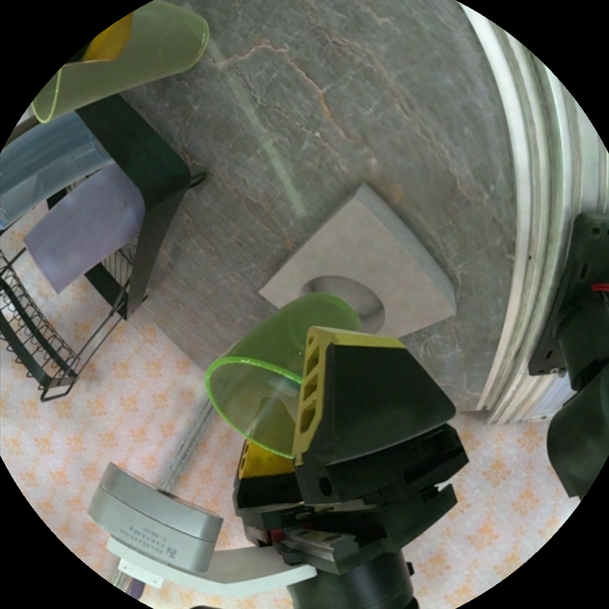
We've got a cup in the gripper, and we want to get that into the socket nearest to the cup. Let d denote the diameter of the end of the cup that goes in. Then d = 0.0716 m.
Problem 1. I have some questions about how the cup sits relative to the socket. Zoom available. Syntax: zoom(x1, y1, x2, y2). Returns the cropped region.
zoom(190, 250, 480, 540)
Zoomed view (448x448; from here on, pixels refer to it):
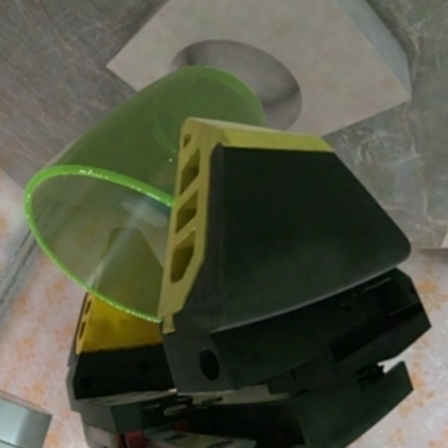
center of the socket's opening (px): [232, 95]
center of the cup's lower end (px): [206, 119]
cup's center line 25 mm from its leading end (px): [191, 149]
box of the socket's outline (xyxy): [168, 39, 302, 138]
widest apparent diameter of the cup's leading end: 120 px
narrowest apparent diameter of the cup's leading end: 96 px
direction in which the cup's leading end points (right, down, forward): [0.35, -0.45, 0.82]
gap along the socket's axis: 18.0 mm
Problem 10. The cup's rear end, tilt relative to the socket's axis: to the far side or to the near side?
near side
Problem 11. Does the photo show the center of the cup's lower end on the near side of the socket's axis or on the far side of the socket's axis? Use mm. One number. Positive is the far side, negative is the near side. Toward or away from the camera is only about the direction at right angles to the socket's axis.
+4.3
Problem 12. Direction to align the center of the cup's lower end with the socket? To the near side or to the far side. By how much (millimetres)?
4.3 mm to the near side
